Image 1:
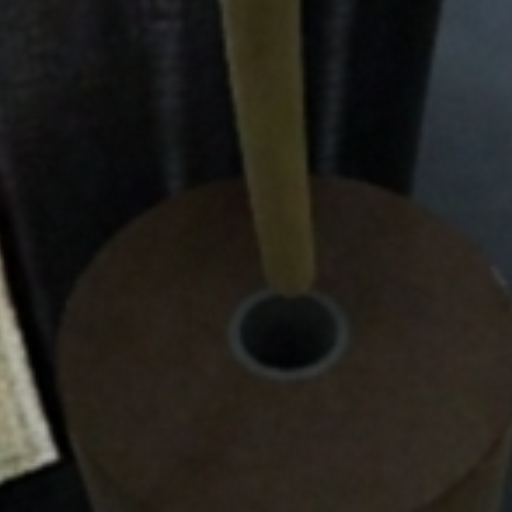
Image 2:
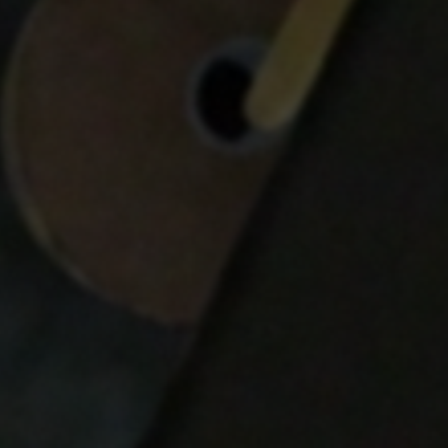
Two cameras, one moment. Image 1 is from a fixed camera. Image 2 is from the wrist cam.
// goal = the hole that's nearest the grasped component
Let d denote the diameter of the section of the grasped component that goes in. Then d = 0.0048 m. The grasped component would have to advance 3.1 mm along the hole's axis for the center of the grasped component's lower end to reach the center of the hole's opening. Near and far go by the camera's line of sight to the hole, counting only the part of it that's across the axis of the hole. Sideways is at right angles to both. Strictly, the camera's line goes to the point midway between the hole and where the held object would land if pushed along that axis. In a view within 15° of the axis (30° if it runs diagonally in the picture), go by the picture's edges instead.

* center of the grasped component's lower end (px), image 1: (292, 282)
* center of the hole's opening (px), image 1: (288, 330)
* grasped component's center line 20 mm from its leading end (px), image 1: (265, 63)
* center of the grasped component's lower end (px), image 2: (266, 107)
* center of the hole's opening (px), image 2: (242, 95)
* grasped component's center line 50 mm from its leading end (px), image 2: (333, 15)
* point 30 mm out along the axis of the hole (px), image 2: (275, 86)
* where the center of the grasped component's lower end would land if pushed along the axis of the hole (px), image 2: (262, 108)
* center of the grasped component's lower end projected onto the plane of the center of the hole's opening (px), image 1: (292, 311)
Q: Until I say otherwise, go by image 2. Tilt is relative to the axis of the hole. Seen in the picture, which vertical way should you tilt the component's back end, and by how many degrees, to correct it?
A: Down, 6°
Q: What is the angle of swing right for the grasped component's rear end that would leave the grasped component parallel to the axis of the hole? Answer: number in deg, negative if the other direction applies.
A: 0
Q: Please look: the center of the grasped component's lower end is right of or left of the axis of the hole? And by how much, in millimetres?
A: right, 2 mm
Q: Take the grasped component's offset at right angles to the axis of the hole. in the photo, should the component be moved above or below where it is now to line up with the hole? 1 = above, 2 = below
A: 1
